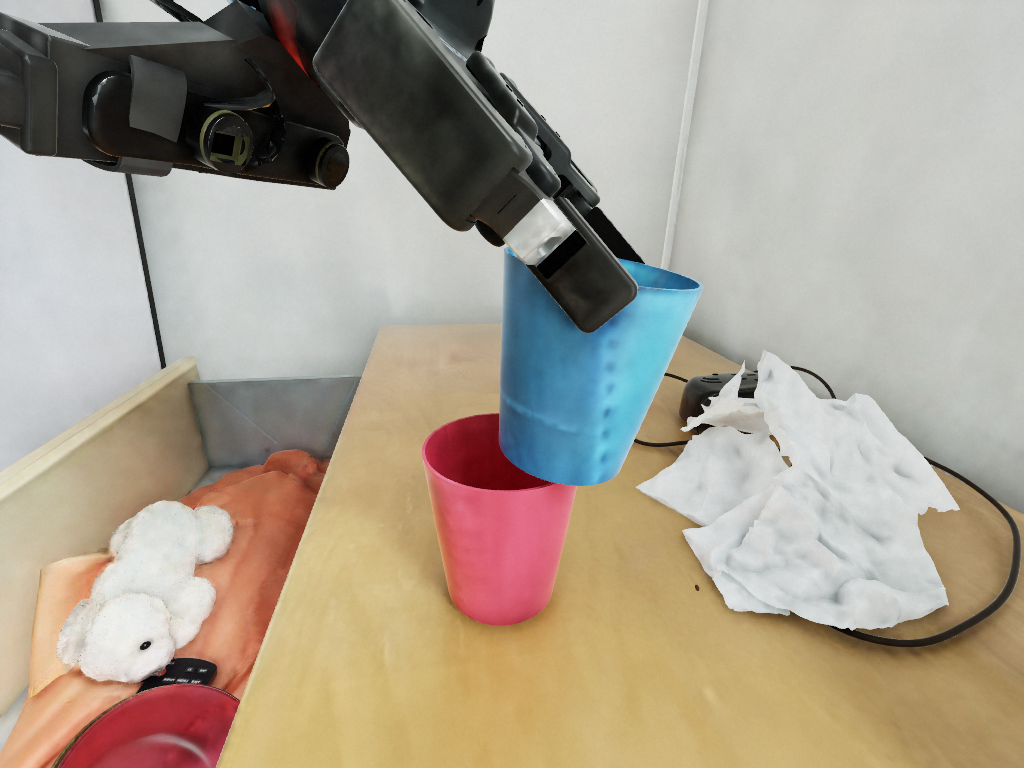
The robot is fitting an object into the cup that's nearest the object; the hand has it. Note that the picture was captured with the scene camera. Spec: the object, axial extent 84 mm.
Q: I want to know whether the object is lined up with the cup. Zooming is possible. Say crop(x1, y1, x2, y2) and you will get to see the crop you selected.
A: crop(360, 260, 810, 710)
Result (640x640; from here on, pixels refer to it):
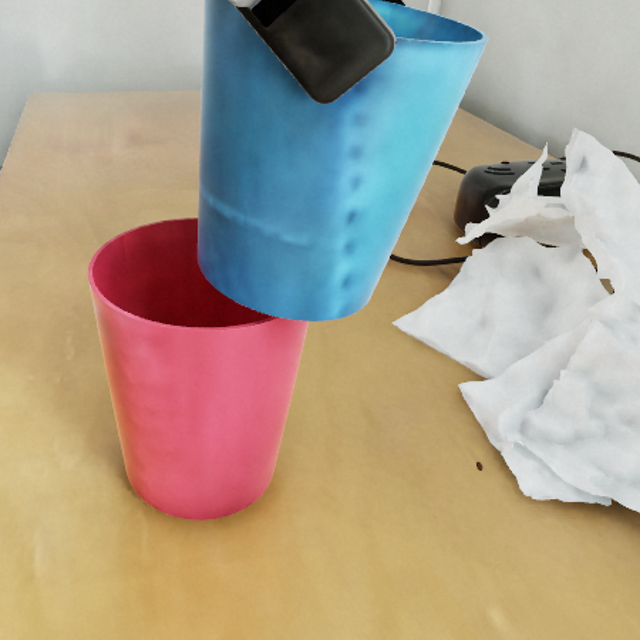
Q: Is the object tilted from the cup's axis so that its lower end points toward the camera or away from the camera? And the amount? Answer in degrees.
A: 1 degree away
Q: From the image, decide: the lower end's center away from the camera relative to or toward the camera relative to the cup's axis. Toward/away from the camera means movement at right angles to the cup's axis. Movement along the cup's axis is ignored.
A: toward
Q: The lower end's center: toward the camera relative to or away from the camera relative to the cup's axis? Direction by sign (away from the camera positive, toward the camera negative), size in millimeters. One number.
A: -8.3
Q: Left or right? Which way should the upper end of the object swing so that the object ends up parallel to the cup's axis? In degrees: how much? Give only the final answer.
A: 8 degrees left
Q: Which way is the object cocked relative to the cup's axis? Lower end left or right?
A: left
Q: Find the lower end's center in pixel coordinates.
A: (283, 269)
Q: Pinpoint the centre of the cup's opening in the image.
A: (203, 265)
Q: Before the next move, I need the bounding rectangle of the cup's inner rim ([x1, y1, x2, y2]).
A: [92, 219, 313, 327]
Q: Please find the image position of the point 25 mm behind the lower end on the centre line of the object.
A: (299, 199)
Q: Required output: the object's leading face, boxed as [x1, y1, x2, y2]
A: [196, 227, 371, 322]
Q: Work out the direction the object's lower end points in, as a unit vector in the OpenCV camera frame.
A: [-0.16, 0.91, 0.38]
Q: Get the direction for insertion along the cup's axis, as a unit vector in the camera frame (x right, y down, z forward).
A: [-0.02, 0.93, 0.36]
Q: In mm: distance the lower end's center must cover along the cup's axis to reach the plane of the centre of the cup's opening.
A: 4.2 mm
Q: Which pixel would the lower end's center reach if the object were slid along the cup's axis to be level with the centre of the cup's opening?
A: (283, 281)
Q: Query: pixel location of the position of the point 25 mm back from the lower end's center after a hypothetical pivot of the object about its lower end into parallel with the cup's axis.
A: (288, 197)
